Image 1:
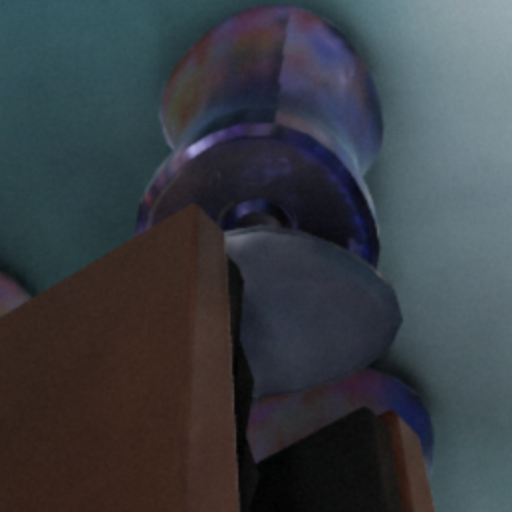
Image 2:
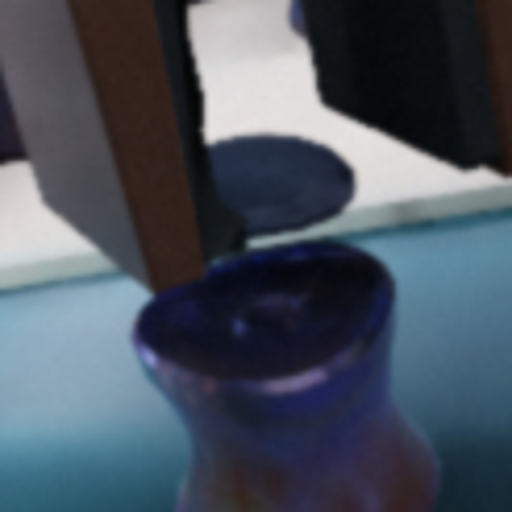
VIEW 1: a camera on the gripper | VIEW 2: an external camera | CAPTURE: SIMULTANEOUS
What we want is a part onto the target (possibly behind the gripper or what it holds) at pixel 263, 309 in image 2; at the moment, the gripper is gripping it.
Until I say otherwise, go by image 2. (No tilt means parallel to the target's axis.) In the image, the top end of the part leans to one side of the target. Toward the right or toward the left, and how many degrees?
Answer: Toward the right, 5°

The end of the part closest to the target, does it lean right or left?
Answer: It leans left.

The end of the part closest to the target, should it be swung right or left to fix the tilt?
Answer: It should be swung right.

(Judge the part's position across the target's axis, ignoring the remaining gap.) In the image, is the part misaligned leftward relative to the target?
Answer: No

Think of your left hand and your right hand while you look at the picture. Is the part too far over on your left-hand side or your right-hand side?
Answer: It's too far over on the right-hand side.

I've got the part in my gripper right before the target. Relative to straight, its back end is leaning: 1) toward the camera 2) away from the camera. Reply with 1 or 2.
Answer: 2

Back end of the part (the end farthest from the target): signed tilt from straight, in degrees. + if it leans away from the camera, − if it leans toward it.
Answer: 4°

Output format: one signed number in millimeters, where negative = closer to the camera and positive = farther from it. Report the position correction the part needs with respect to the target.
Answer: -3

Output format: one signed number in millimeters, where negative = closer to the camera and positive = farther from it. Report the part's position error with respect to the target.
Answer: 3

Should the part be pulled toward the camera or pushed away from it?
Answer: pulled
